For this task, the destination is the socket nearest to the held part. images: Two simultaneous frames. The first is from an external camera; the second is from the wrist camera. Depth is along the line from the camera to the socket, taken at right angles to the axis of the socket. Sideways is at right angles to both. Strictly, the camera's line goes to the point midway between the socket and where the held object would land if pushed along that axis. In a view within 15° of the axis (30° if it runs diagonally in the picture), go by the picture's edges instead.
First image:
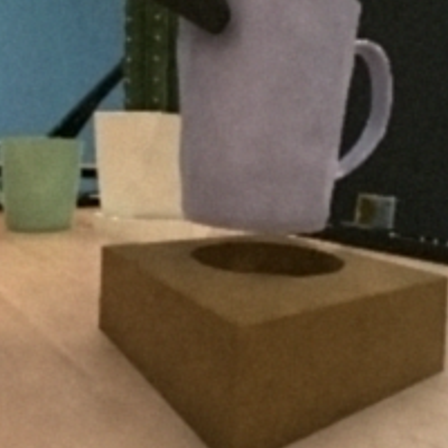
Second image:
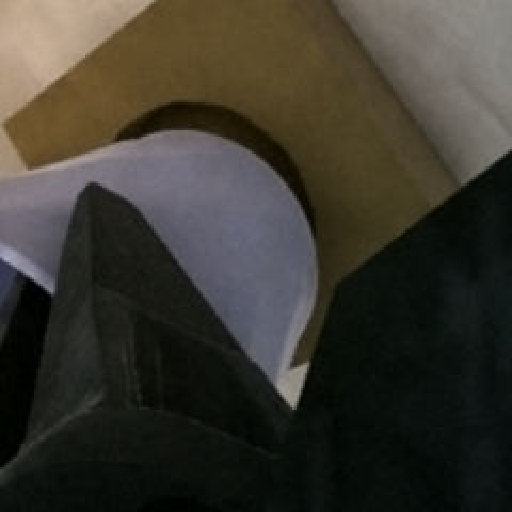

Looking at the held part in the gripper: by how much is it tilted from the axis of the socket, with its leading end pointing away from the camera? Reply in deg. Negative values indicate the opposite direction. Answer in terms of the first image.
1
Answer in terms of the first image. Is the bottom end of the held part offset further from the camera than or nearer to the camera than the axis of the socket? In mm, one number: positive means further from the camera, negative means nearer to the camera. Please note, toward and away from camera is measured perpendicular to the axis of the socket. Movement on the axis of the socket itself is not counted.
1.9
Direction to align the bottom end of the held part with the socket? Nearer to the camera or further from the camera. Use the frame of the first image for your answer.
nearer
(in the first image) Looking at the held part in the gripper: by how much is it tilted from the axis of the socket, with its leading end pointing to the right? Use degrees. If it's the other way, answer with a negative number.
-1
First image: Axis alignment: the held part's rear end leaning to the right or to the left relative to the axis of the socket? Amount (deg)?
1 deg right
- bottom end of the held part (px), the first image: [253, 219]
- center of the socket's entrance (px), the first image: [267, 256]
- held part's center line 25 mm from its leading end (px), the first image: [256, 168]
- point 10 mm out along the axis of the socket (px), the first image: [268, 235]
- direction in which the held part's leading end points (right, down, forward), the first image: [-0.07, 1.00, 0.03]
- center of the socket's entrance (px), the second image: [198, 215]
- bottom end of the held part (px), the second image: [199, 247]
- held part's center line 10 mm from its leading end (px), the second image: [184, 260]
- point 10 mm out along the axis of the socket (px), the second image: [185, 226]
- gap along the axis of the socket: 16.8 mm
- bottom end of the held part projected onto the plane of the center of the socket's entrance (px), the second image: [221, 226]
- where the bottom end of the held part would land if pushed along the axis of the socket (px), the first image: [251, 254]
